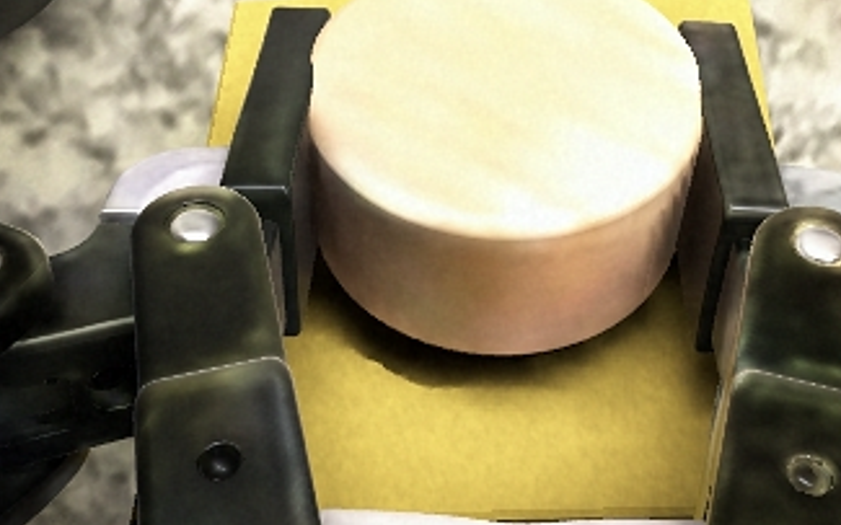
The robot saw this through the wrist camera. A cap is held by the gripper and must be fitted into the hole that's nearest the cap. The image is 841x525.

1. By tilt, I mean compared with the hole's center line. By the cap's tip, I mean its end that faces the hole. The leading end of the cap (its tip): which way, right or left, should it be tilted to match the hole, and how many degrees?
Right, 10°

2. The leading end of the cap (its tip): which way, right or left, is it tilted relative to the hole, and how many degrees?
Left, 10°

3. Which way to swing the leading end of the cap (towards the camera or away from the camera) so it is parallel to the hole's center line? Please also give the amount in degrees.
away, 7°

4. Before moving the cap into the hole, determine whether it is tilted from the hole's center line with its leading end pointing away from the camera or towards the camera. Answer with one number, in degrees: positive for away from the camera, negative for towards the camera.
-7

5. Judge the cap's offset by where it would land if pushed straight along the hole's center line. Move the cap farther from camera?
Yes

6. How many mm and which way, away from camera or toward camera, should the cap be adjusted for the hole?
5.7 mm away from the camera.

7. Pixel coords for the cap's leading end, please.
(496, 203)

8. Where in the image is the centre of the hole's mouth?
(506, 193)

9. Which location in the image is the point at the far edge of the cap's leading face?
(469, 81)

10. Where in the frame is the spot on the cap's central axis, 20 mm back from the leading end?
(502, 91)

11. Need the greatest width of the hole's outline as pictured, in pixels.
358 px

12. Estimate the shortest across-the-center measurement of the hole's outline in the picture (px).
299 px

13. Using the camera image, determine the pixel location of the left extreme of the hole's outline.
(331, 227)

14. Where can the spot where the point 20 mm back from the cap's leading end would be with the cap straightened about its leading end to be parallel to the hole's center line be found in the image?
(477, 110)

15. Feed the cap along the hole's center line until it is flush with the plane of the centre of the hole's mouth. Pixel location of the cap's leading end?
(501, 230)

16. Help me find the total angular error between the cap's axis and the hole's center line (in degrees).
12°
